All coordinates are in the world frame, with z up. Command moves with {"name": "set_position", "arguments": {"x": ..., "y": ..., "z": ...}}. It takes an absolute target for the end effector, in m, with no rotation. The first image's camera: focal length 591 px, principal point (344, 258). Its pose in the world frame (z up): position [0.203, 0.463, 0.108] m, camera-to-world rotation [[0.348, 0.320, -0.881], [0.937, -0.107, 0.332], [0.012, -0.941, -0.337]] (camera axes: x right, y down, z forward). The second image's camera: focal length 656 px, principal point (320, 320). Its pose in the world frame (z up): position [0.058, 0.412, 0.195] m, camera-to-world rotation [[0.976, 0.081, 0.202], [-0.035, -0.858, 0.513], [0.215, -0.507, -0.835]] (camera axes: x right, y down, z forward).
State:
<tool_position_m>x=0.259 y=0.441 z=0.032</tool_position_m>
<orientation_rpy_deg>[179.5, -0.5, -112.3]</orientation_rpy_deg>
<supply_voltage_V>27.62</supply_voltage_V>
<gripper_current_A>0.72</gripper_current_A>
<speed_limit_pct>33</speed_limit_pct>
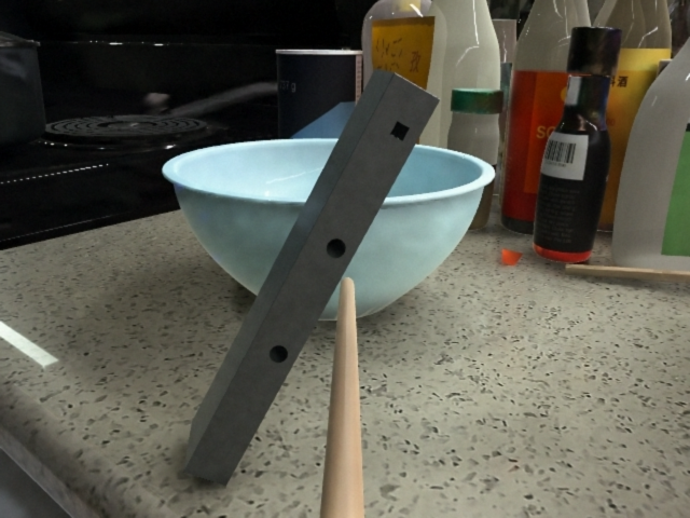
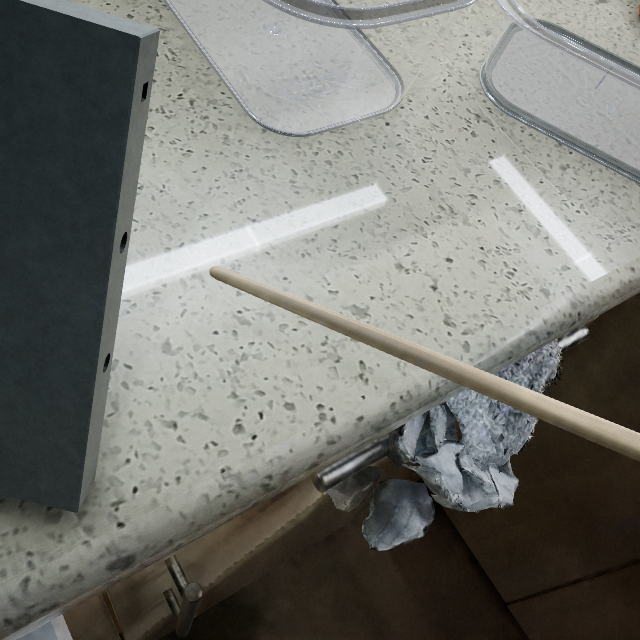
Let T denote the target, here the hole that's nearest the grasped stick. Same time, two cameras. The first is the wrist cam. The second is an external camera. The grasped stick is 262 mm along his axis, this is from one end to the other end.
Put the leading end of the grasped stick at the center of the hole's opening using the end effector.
{"name": "set_position", "arguments": {"x": 0.236, "y": 0.446, "z": 0.034}}
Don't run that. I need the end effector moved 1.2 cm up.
{"name": "set_position", "arguments": {"x": 0.259, "y": 0.441, "z": 0.044}}
